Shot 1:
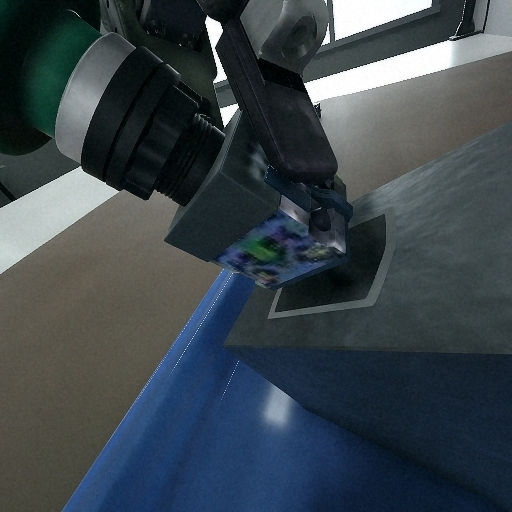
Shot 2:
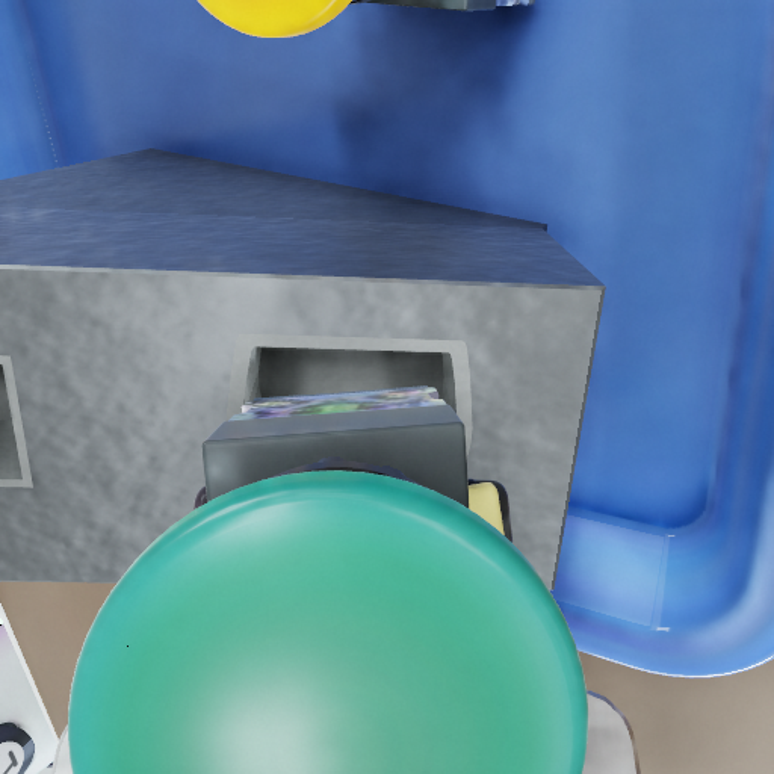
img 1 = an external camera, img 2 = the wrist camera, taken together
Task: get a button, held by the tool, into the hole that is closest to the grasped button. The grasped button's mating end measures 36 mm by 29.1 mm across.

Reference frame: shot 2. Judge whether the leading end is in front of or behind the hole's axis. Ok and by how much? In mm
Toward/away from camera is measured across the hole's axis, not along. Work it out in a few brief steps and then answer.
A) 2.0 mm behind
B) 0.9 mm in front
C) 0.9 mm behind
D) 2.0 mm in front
Shot 2: leading end at (347, 470), hole at (349, 432)
Shot 1: leading end at (308, 240), hole at (326, 265)
Let g be the gap along the axis, d the offset away from shot 2's camera, and s the offset to the right in shot 2
s ≈ -0.3 mm
In shot 2 it looks 6.6 mm out along the axis: 0.46 g + 0.89 d = 6.6
In shot 1 it looks 9.8 mm out along the axis: 0.87 g + 0.36 d + 0.34 s = 9.8
Solving: g = 10.6 mm, d = 2.0 mm
So: A
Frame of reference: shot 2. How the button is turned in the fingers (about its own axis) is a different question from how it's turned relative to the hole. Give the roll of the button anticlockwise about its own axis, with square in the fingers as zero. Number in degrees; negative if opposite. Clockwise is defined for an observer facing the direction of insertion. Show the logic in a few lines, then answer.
Across its leading end, its midline runs from (247, 478) to (446, 463)
Square in the fingers, that would run from (247, 471) to (446, 470)
So it's rolled about 4° anticlockwise
So: 4
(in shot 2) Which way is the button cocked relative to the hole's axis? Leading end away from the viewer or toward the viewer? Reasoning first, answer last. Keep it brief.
If it were straight, the button would be seen about 30° from end-on
It's seen about 14° from end-on
Its rear end leans 30 - 14 = 16° toward the viewer, so its leading end points away from the viewer
So: Away
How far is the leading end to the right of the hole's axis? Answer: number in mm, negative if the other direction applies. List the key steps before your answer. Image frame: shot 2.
Leading end at (347, 470), hole at (349, 432)
Gap along the axis ≈ 10.5 mm
Pushed straight in, it lands at (348, 442)
Its miss has a component of 1.3 px to the left
Scale that way ≈ 5.34 px/mm
Offset = 1.3 / 5.34 = 0.2 mm
So: -0.2
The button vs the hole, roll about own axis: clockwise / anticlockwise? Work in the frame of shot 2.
Anticlockwise
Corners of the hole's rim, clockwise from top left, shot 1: (300, 248), (392, 210), (375, 297), (269, 313)
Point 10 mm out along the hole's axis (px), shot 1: (307, 245)
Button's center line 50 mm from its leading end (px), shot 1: (160, 143)
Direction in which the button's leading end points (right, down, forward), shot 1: [0.79, 0.43, 0.43]
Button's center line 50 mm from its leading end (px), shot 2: (340, 587)
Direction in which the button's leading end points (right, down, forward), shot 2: [-0.04, -0.14, 0.99]
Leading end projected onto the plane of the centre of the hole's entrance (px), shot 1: (328, 261)
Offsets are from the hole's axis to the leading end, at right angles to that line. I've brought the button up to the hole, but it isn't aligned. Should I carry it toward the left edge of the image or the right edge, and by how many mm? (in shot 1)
The left edge, 1.5 mm
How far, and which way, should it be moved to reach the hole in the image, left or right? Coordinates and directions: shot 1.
1.5 mm left
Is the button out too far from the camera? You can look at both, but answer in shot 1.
Yes
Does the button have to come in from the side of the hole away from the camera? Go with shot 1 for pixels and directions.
Yes
